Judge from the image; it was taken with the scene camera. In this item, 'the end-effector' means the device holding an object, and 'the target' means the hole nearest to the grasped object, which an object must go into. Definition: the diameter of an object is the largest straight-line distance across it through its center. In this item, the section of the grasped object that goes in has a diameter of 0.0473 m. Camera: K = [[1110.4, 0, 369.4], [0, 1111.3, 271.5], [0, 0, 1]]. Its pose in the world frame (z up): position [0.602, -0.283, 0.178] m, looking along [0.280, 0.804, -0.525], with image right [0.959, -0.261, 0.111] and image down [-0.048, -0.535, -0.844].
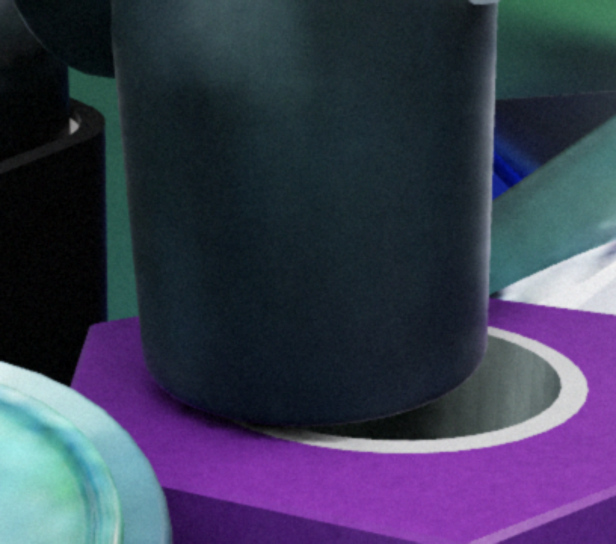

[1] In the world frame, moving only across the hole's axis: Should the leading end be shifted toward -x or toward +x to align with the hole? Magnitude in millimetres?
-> 10.5 mm +x
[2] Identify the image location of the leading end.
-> (316, 348)
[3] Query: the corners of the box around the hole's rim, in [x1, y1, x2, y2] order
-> [216, 320, 561, 440]
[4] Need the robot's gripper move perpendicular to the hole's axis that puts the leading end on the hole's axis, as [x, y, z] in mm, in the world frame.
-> [10.5, -0.4, 0.1]
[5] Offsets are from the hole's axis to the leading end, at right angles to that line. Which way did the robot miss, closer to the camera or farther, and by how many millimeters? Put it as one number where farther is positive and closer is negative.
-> -2.5 mm
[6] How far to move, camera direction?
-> 2.5 mm away from the camera.
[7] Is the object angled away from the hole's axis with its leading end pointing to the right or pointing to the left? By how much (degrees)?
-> 2° right
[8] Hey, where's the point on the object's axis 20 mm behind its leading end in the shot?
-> (311, 212)
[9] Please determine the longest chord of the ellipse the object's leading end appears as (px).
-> 339
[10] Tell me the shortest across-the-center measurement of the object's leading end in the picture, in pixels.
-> 151
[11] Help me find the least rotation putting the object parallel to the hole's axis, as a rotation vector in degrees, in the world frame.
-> [-6, 4, -1]
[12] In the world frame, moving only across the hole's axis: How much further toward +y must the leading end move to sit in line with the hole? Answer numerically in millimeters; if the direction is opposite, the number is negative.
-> -0.4
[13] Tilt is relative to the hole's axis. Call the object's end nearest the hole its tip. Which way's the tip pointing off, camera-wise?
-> Away from the camera.
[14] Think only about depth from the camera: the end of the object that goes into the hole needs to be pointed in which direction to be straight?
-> Toward the camera
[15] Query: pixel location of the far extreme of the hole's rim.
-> (384, 320)
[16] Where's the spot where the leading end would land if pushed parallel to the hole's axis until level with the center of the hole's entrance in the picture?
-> (316, 375)
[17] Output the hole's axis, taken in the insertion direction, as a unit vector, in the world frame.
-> [0.00, -0.30, -0.95]
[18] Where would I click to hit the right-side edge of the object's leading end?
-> (485, 346)
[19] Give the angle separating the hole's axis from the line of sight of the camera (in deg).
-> 70
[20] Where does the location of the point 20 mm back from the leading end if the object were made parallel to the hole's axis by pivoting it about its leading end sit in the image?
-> (318, 207)
